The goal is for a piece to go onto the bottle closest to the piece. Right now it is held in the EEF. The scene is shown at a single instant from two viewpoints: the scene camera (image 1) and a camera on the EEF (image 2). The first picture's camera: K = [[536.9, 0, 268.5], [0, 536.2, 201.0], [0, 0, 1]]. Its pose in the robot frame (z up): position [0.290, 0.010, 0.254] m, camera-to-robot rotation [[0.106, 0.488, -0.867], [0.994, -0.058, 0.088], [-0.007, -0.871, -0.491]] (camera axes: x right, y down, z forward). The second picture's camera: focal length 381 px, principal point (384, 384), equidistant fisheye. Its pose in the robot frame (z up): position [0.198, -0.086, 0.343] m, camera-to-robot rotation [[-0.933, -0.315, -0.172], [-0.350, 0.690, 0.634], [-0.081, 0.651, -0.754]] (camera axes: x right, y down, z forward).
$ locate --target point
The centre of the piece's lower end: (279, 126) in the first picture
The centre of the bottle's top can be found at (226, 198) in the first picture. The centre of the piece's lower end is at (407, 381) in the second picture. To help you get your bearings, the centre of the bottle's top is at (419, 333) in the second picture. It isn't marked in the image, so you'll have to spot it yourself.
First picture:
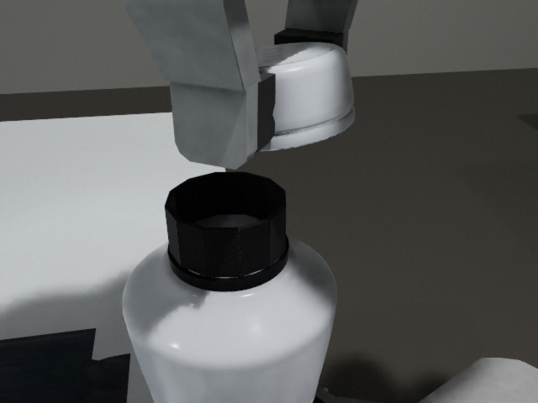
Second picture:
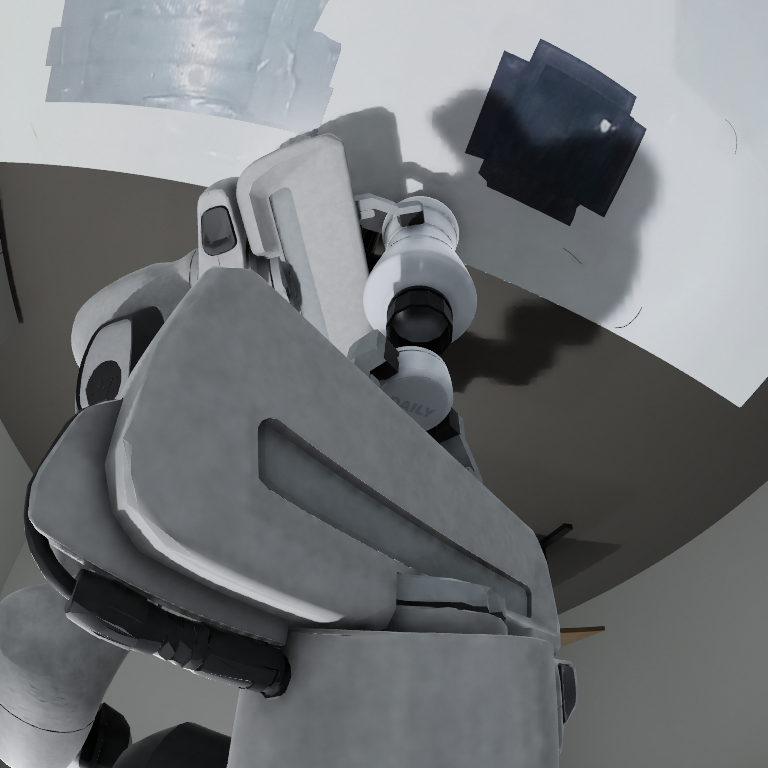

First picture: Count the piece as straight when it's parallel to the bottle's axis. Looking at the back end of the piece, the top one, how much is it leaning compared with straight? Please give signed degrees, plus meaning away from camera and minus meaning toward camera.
+6°
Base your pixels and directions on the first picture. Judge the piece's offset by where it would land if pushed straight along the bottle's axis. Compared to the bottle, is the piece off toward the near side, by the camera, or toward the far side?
Toward the far side, 1.8 mm.
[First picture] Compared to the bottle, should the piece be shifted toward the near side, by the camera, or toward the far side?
Toward the near side, 1.8 mm.
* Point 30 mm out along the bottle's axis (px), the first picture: (221, 95)
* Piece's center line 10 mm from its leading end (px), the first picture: (274, 89)
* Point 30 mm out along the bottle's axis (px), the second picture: (418, 370)
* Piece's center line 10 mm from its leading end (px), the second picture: (410, 393)
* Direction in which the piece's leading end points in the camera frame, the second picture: [-0.06, -0.59, 0.80]
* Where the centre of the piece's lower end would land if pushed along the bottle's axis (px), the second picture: (409, 355)
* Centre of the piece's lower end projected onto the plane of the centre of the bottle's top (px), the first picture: (279, 193)
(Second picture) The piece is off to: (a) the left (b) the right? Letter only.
a
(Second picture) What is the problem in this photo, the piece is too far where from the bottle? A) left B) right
A
